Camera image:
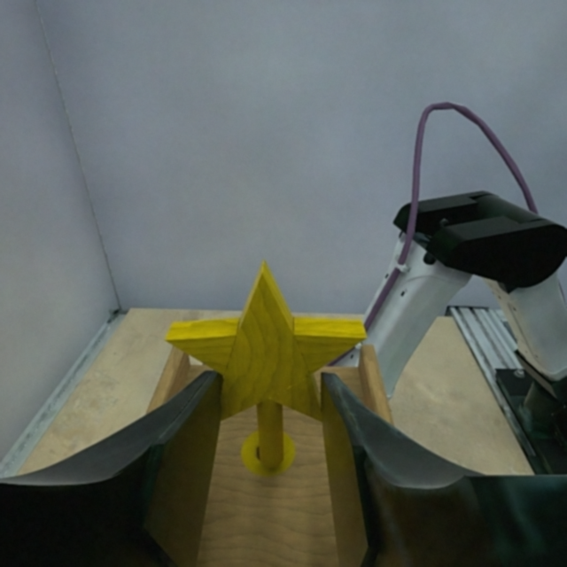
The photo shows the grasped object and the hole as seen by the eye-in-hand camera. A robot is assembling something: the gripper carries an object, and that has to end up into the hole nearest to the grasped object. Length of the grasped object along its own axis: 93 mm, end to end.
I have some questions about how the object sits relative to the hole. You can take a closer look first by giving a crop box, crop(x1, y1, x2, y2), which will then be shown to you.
crop(220, 380, 350, 510)
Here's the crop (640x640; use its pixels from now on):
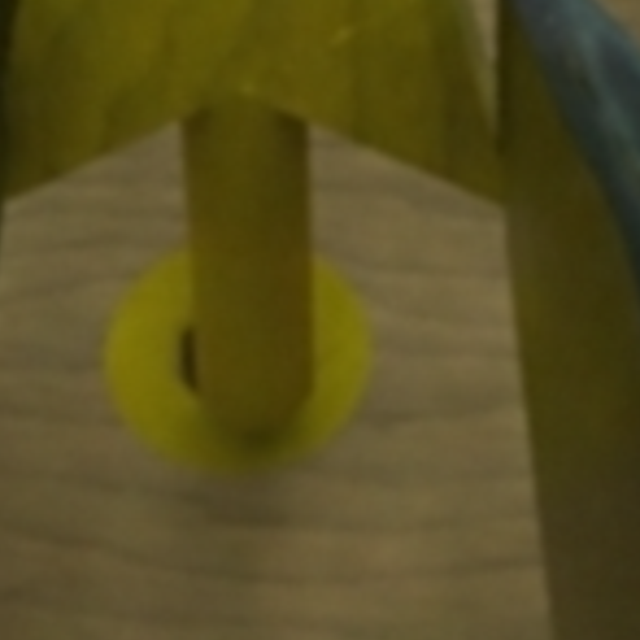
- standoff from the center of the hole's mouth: 2.2 mm
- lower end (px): (258, 393)
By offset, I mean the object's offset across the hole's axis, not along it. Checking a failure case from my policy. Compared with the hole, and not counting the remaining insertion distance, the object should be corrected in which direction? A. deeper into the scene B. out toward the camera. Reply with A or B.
A
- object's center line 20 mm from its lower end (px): (250, 232)
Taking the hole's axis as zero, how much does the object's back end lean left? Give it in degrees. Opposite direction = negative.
0
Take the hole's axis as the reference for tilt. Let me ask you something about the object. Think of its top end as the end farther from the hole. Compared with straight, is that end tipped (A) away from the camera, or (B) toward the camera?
A
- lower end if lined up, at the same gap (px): (237, 332)
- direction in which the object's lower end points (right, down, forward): [0.02, 0.88, 0.47]
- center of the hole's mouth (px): (238, 348)
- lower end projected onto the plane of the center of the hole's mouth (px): (259, 409)
